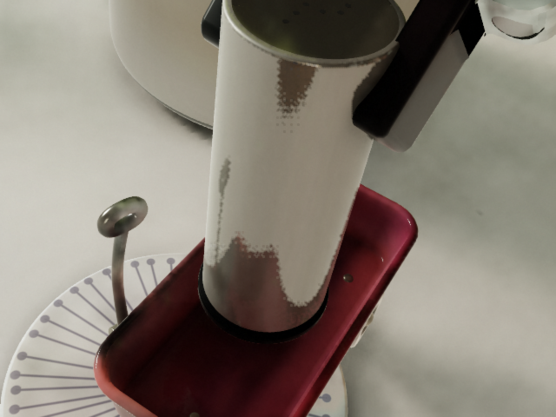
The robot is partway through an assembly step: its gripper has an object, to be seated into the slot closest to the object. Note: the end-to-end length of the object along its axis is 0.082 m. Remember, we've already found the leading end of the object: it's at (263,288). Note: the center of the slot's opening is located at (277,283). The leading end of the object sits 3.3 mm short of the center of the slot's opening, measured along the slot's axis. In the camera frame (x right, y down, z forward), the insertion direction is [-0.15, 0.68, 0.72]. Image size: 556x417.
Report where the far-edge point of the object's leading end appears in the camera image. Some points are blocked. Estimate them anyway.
(274,239)

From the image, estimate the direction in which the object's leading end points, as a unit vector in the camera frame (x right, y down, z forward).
[-0.13, 0.67, 0.73]

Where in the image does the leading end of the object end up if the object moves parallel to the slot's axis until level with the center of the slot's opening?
(261,295)

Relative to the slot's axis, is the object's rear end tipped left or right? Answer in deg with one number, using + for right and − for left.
-1.0

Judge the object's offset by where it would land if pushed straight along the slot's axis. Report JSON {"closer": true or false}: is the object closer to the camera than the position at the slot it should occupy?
{"closer": true}

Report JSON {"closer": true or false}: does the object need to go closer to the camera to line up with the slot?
{"closer": false}

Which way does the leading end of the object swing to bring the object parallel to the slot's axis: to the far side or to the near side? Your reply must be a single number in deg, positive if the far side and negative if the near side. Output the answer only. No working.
-1.1
